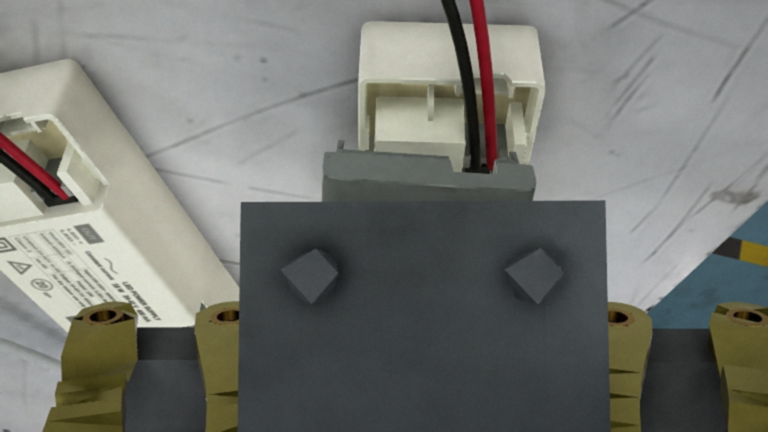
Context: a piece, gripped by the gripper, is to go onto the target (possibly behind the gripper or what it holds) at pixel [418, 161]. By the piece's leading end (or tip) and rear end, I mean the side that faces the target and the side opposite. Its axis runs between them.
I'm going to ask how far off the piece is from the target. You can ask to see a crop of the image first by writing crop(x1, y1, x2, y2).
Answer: crop(330, 0, 590, 260)
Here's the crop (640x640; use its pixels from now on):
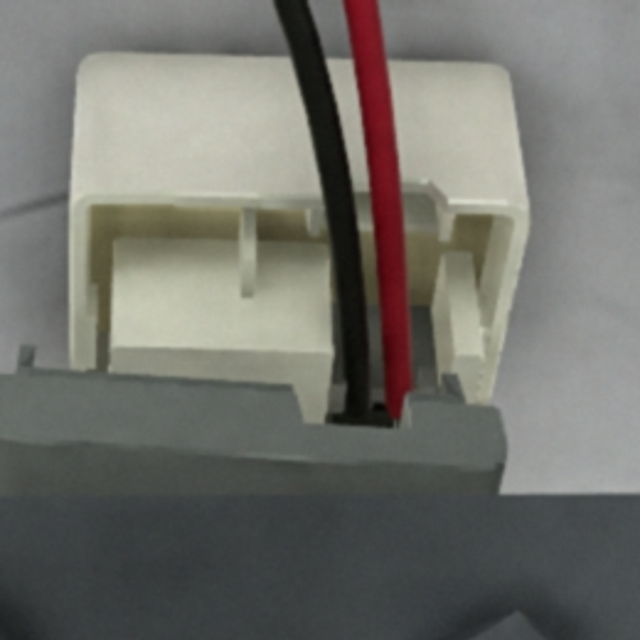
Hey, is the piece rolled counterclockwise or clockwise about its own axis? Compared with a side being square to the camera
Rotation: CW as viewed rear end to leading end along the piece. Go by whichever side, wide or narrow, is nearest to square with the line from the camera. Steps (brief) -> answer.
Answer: Across its leading end, its midline runs from [16, 445] to [435, 472]
Square to the camera, that would run from [17, 463] to [437, 454]
So it's rolled about 6° clockwise
Answer: Clockwise
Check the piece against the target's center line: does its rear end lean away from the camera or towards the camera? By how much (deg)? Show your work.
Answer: Leading end at [226, 458]
10 mm back along its center line: [228, 534]
If it were straight, that would be at [227, 551]
The difference has a component of 15.1 px towards the camera
At about 7.7 px/mm, that's 15.1 / 7.7 = 2.0 mm
Its rear end leans asin(2.0 / 10) = 12° that way, so its leading end points away from the camera
Answer: 12° towards
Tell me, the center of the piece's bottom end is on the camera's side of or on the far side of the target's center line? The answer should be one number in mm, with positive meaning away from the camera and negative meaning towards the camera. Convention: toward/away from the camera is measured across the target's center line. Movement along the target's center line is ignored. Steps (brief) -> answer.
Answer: Leading end at [226, 458], target at [217, 397]
Gap along the axis ≈ 12.4 mm
Pushed straight on, it lands at [225, 353]
Its miss has a component of 44.1 px towards the camera
Scale that way ≈ 7.69 px/mm
Offset = 44.1 / 7.69 = 5.7 mm
Answer: -5.7
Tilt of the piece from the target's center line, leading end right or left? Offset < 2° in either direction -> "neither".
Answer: neither
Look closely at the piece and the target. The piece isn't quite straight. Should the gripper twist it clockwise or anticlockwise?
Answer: anticlockwise
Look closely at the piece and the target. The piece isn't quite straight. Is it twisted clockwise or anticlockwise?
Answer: clockwise
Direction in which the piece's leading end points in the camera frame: [0.02, -0.64, 0.77]
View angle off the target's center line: 47°
